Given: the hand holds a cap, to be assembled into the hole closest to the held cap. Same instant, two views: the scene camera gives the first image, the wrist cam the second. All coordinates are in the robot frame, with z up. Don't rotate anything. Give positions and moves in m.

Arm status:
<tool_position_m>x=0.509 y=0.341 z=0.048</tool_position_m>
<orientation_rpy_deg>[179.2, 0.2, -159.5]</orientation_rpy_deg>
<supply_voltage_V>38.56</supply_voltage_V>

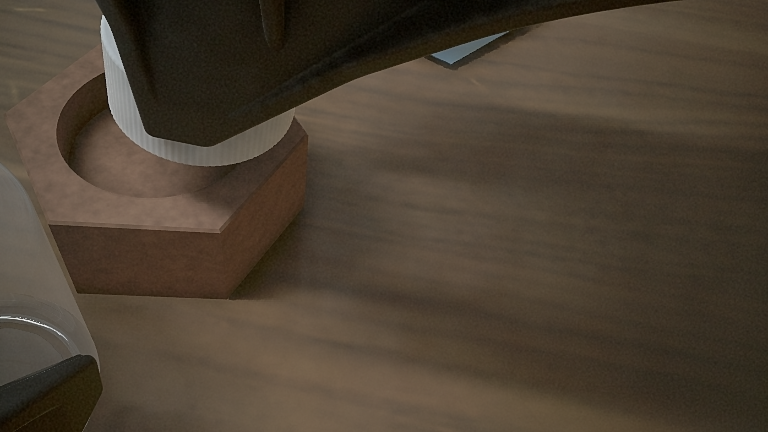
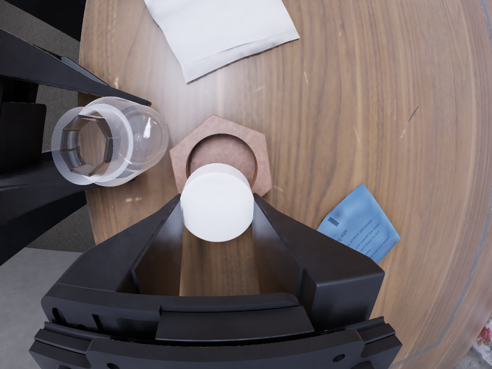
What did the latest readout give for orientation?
[179.2, 0.2, -159.5]
